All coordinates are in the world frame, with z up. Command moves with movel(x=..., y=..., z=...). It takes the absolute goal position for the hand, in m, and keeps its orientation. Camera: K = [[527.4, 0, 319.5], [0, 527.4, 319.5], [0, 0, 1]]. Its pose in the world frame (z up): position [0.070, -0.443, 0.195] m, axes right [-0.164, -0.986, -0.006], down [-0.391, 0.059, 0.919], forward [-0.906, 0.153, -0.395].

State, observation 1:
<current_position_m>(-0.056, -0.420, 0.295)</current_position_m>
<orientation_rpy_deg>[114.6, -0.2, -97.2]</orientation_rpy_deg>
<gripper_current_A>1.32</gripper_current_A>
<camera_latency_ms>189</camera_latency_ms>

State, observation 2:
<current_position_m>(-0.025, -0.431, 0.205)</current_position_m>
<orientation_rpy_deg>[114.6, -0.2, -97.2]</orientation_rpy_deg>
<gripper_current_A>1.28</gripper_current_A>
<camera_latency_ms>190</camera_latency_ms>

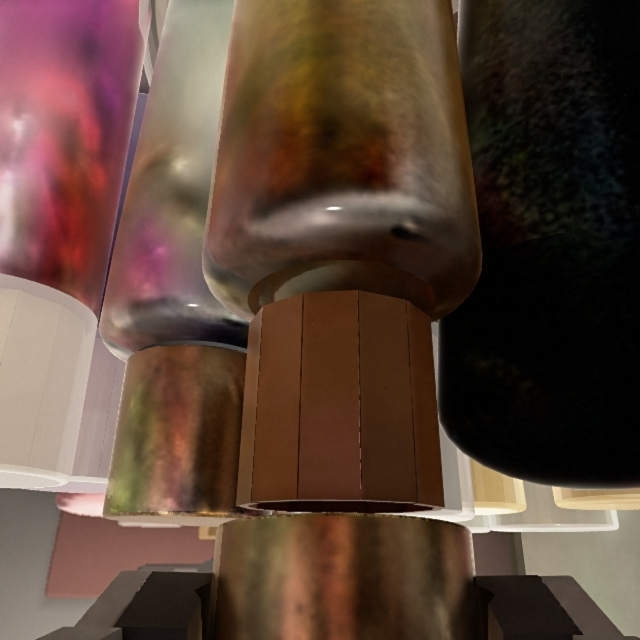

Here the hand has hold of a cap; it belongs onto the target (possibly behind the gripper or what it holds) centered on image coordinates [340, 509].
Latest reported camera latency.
190 ms
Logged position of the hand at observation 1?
(-0.056, -0.420, 0.295)
